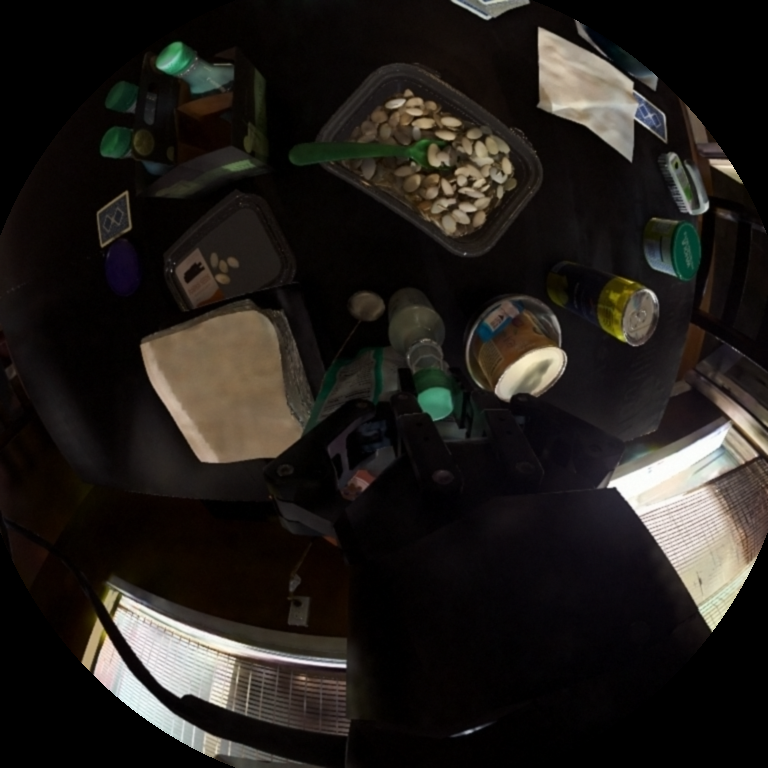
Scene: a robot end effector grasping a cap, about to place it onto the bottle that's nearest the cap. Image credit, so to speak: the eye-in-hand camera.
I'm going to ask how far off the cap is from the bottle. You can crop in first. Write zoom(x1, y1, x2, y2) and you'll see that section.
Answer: zoom(380, 320, 480, 420)
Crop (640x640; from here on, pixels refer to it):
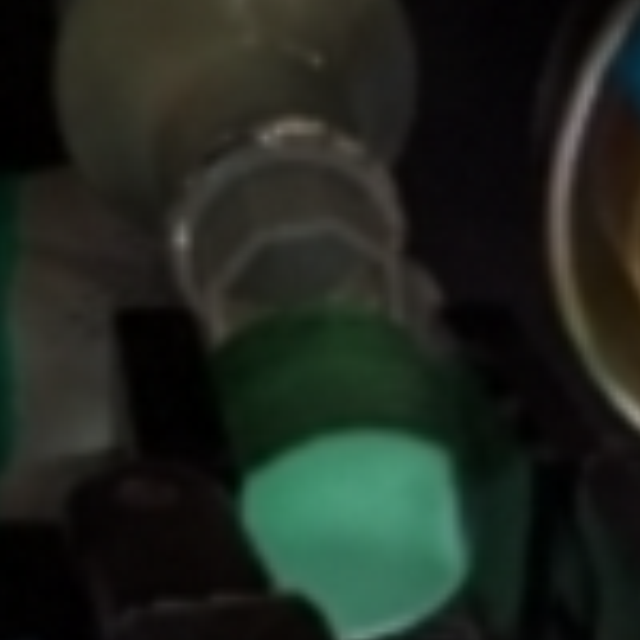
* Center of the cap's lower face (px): (312, 415)
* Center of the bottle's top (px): (307, 312)
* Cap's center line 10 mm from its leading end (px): (330, 479)
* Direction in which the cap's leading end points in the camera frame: [-0.03, -0.56, 0.83]
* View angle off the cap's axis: 36 degrees
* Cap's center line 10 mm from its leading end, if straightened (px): (328, 472)
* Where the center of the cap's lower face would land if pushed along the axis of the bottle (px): (292, 341)
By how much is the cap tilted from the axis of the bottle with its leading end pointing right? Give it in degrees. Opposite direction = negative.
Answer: 0
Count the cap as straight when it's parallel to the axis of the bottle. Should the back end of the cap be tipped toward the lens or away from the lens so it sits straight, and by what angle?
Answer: Toward the lens, 5°
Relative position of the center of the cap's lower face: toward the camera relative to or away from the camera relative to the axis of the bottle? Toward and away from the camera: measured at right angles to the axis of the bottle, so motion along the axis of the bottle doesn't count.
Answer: Away
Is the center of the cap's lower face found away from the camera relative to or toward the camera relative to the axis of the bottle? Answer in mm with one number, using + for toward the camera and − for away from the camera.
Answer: -3
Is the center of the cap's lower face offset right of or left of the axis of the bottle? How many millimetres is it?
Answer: Left, 2 mm
